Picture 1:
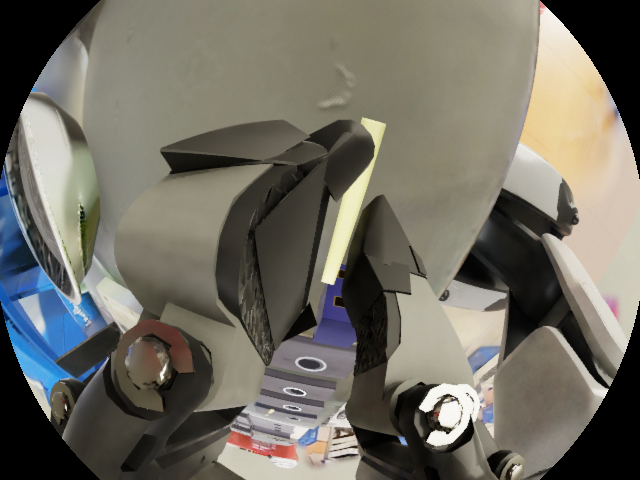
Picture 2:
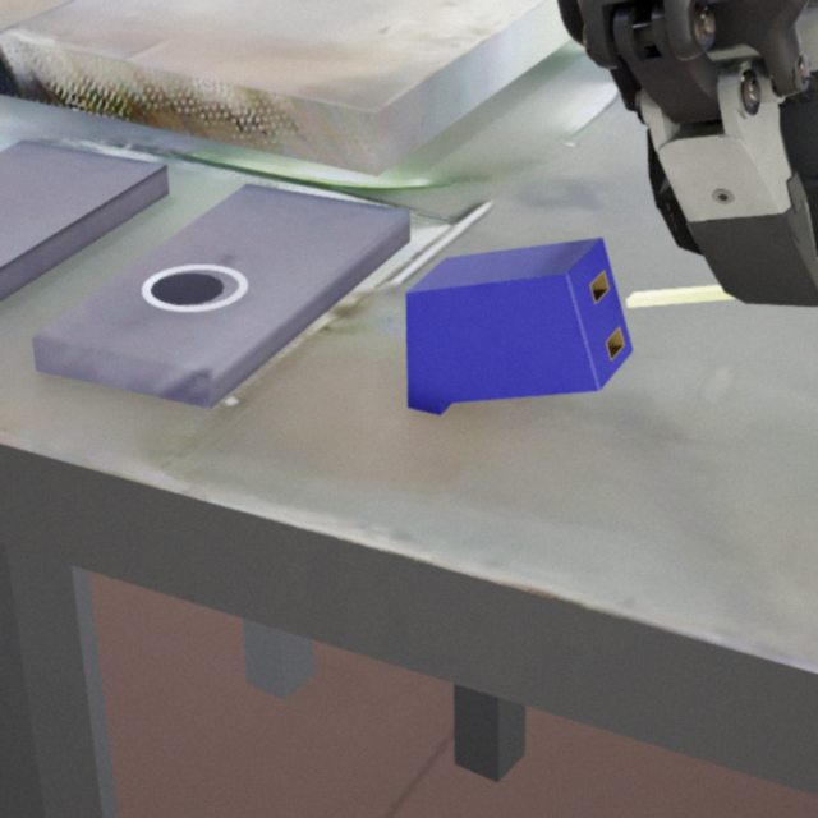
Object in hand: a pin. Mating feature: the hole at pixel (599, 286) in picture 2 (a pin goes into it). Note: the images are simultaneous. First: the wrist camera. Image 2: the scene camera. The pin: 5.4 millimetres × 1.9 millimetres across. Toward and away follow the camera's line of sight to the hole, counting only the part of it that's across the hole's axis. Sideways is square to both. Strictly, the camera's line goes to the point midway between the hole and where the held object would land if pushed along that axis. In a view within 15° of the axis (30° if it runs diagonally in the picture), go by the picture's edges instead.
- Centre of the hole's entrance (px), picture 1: (343, 302)
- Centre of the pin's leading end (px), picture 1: (327, 281)
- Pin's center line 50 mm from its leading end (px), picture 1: (357, 180)
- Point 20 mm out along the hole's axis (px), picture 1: (356, 279)
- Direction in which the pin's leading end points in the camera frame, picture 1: [-0.13, 0.65, 0.75]
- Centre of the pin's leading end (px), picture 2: (631, 299)
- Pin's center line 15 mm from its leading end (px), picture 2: (694, 294)
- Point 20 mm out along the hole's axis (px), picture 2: (684, 277)
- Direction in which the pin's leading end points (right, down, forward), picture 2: [-0.86, 0.05, 0.51]
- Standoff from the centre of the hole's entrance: 2.5 mm
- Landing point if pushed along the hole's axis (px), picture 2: (621, 301)
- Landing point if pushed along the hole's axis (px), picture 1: (326, 284)
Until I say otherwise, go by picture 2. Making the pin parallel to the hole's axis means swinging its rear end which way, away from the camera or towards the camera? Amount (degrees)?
Towards, 1°
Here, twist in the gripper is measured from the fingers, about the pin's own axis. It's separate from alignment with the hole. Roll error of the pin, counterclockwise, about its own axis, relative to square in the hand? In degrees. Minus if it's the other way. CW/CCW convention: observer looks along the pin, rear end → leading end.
-6
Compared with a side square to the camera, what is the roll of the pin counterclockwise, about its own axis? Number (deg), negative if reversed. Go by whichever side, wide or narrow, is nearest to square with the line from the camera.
16
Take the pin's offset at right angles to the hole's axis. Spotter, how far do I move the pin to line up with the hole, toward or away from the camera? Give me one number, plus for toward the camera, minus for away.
+10.3 mm
